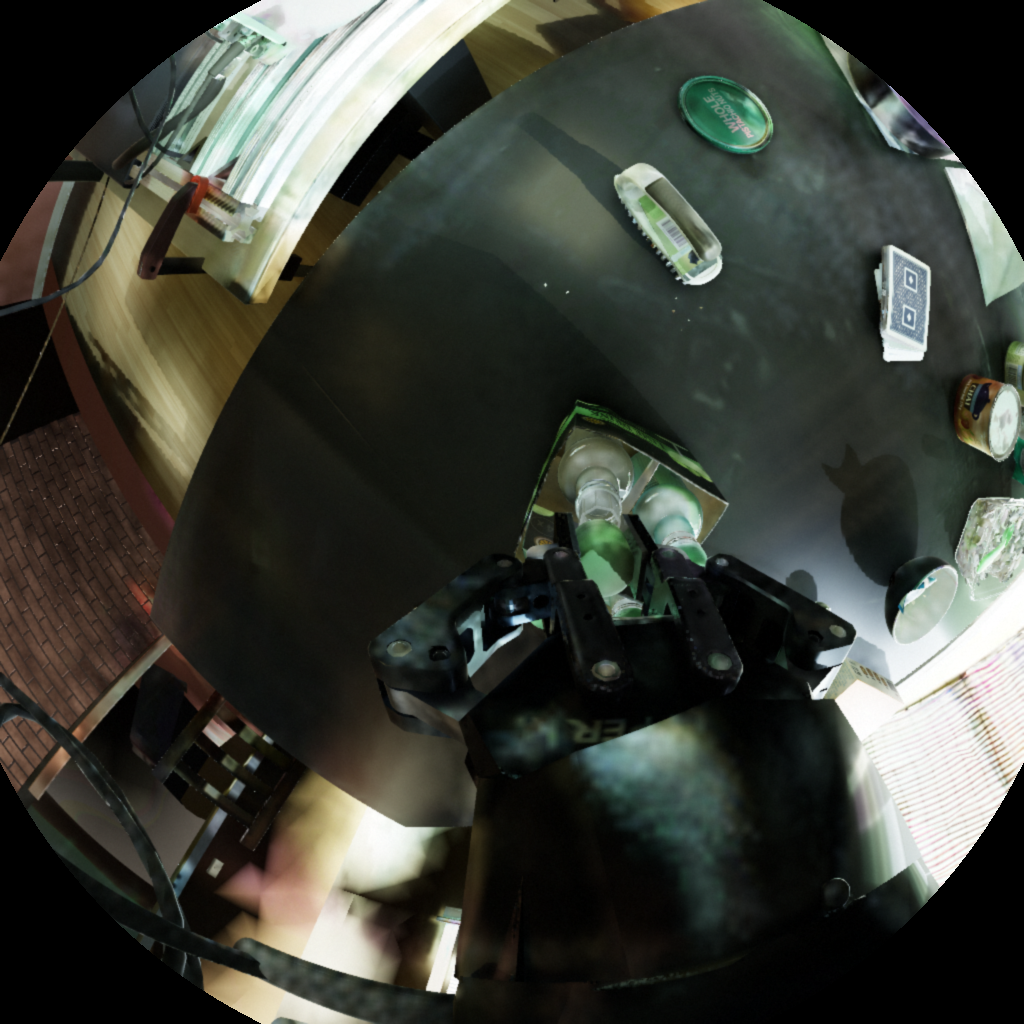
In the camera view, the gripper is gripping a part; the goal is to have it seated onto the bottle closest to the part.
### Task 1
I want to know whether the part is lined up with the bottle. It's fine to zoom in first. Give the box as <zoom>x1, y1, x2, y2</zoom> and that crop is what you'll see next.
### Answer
<zoom>520, 470, 650, 600</zoom>
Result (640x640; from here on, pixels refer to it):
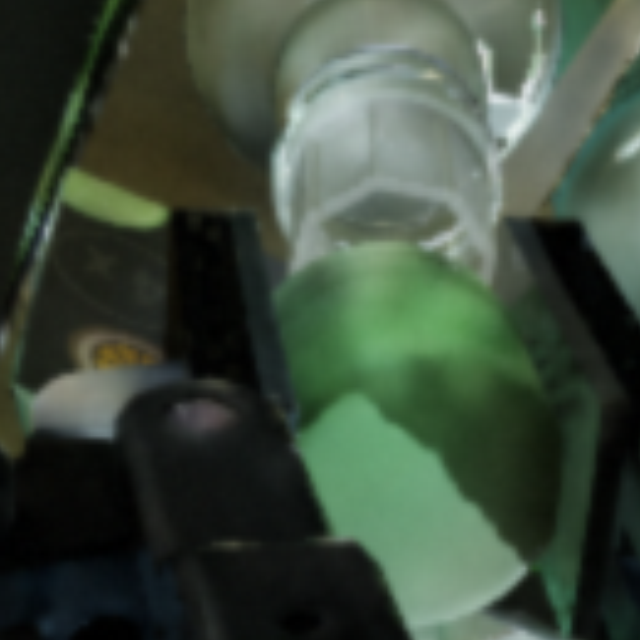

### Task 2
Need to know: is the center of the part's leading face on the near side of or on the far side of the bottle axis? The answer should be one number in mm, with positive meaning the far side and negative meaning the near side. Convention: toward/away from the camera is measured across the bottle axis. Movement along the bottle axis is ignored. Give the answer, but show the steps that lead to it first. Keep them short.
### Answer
Leading end at [377, 370], bottle at [392, 271]
Gap along the axis ≈ 18.1 mm
Pushed straight on, it lands at [373, 275]
Its miss has a component of 3.3 px to the far side
Scale that way ≈ 9.2 px/mm
Offset = 3.3 / 9.2 = 0.4 mm
=> 0.4

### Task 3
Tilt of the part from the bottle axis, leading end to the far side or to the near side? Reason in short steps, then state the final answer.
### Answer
If it were straight, the part would be seen about 30° from end-on
It's seen about 28° from end-on
Its rear end leans 30 - 28 = 2° to the near side, so its leading end points to the far side
=> far side

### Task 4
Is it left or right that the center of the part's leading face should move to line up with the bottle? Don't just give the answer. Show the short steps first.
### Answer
Leading end at [377, 370], bottle at [392, 271]
Gap along the axis ≈ 18.1 mm
Pushed straight on, it lands at [373, 275]
Its miss has a component of 19.5 px left
Scale that way ≈ 10.31 px/mm
Offset = 19.5 / 10.31 = 1.9 mm
=> right

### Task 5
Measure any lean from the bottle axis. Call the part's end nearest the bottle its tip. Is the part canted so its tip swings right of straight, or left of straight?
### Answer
Left

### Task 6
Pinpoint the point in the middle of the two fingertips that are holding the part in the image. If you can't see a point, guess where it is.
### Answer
[368, 315]

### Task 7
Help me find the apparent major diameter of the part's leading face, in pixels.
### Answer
280

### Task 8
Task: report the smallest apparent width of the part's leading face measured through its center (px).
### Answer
247

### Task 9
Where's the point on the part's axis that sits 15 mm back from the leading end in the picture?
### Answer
[403, 453]

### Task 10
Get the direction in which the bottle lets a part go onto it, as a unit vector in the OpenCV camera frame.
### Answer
[0.17, -0.43, 0.89]

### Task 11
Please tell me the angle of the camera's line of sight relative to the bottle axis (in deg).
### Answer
28

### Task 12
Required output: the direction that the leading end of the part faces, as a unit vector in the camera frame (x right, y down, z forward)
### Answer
[0.05, -0.37, 0.93]

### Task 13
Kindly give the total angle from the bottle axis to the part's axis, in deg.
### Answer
8
